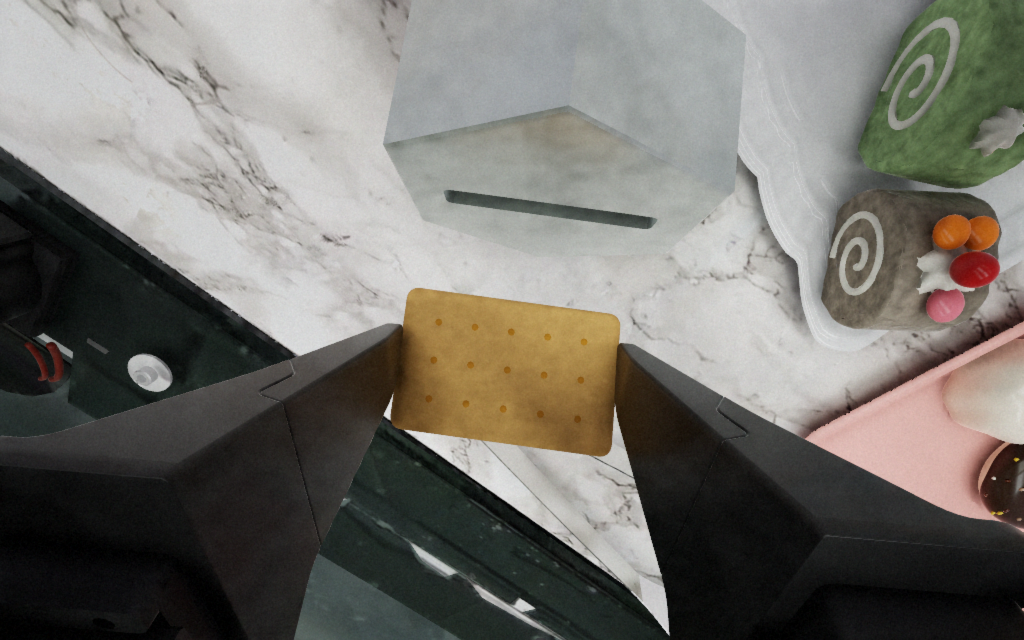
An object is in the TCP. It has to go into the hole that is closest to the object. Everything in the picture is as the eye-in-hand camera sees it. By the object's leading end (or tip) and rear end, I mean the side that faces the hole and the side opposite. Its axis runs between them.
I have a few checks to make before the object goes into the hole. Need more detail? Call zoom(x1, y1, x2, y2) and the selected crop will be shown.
zoom(290, 70, 720, 500)
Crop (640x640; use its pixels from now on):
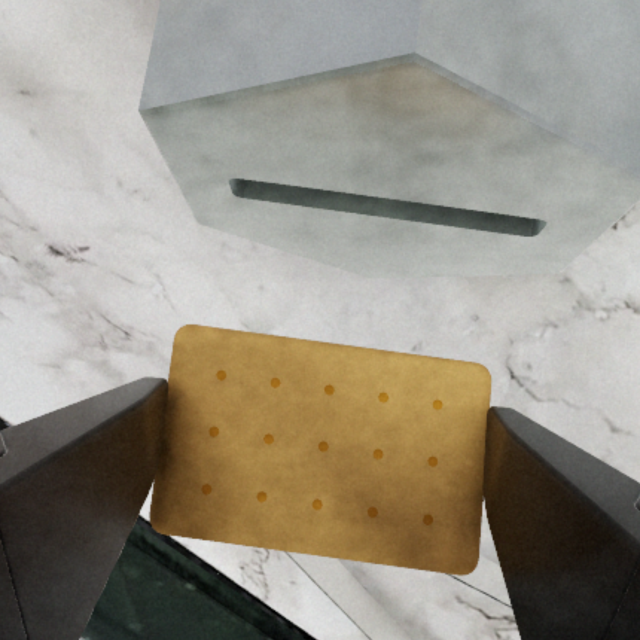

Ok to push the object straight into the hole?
No. Move the object 5.8 mm right. Then push it straight in.

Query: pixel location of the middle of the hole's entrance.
(385, 208)

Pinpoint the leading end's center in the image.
(334, 345)

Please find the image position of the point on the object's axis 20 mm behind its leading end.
(319, 454)

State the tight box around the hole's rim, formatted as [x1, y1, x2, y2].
[226, 176, 550, 238]

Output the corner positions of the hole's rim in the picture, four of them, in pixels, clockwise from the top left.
(226, 176), (550, 220), (535, 238), (233, 196)

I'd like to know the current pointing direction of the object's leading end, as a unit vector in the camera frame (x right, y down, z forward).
[0.13, -0.98, 0.13]

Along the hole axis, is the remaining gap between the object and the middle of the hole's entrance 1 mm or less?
no

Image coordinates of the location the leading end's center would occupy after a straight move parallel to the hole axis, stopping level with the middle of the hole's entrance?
(354, 204)
